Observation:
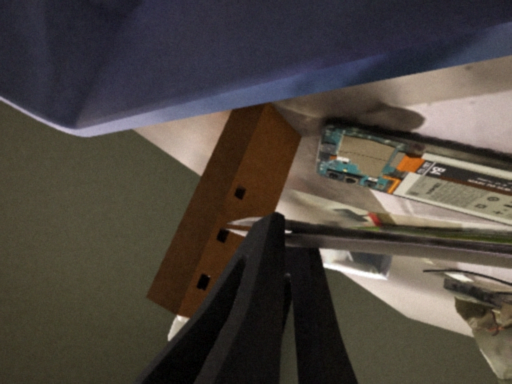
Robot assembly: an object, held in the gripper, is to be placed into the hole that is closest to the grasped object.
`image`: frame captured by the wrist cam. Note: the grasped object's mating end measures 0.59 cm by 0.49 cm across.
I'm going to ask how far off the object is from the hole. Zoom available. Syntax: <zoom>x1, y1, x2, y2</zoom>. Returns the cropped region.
<zoom>190, 180, 290, 280</zoom>
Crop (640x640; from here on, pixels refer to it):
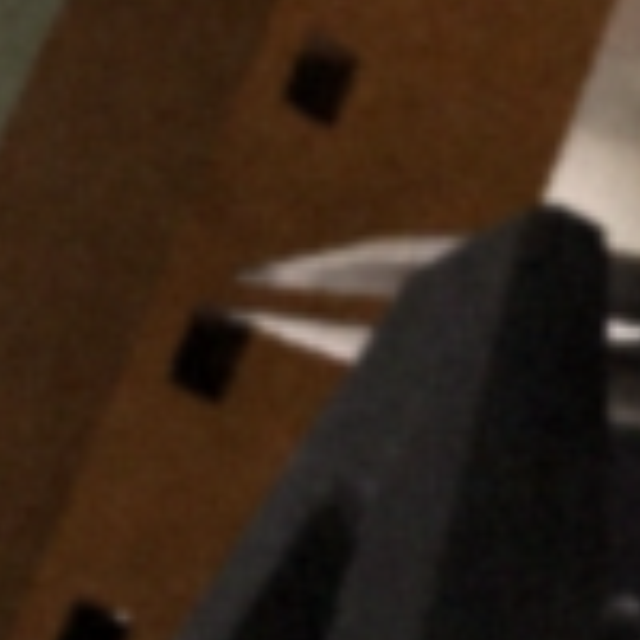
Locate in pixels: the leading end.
[227, 293]
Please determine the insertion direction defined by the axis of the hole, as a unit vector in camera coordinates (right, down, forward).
[-0.70, -0.02, 0.72]
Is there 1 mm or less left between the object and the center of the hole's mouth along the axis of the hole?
yes
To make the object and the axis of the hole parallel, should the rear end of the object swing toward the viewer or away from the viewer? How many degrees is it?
away, 22 degrees
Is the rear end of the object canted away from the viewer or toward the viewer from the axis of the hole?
toward
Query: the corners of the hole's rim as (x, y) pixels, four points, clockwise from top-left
[200, 295], [253, 325], [220, 408], [165, 379]
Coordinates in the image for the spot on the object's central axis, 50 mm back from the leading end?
[486, 321]
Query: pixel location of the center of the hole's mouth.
[210, 352]
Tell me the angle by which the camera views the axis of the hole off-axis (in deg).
39 degrees
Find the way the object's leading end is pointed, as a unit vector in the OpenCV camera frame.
[-0.38, 0.07, 0.92]
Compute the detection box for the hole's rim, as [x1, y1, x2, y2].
[165, 295, 253, 408]
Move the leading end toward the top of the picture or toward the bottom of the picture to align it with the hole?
down
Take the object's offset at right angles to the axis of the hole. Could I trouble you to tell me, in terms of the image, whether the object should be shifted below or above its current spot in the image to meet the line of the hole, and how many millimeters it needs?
Below, 4.8 mm
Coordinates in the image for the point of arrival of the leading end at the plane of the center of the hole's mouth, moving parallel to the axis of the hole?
[222, 292]
